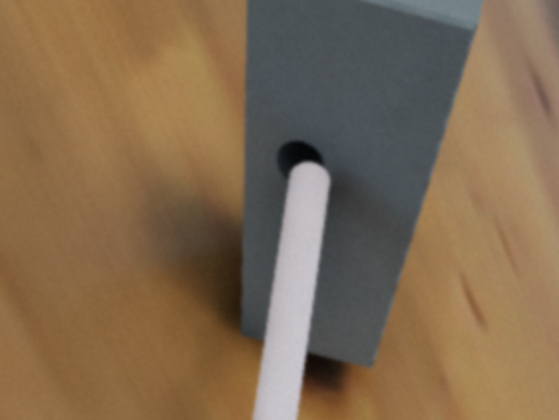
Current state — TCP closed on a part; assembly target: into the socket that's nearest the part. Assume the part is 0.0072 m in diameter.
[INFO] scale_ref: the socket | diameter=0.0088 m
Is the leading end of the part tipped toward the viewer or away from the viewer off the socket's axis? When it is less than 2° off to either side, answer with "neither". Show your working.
If it were straight, the part would be seen about 43° from end-on
It's seen about 48° from end-on
Its back end leans 48 - 43 = 5° away from the viewer, so its leading end points toward the viewer
So: toward

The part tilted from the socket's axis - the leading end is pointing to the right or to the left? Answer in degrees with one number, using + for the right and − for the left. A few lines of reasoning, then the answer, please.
Leading end at (310, 176)
30 mm back along its center line: (288, 328)
If it were straight, that would be at (271, 313)
The difference has a component of 20.2 px to the right
At about 5.99 px/mm, that's 20.2 / 5.99 = 3.4 mm
Its back end leans asin(3.4 / 30) = 7° that way, so its leading end points to the left
So: -7

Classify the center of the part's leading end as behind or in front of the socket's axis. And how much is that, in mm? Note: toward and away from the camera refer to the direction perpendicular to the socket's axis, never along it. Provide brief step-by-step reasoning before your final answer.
Leading end at (310, 176), socket at (300, 163)
Gap along the axis ≈ 3.6 mm
Pushed straight in, it lands at (314, 161)
Its miss has a component of 7.7 px toward the viewer
Scale that way ≈ 4.79 px/mm
Offset = 7.7 / 4.79 = 1.6 mm
So: 1.6 mm in front
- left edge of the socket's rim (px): (277, 154)
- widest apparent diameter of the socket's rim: 50 px
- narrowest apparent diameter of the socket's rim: 41 px
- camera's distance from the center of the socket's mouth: 15.4 cm
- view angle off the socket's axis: 42°
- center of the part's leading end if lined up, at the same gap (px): (296, 179)
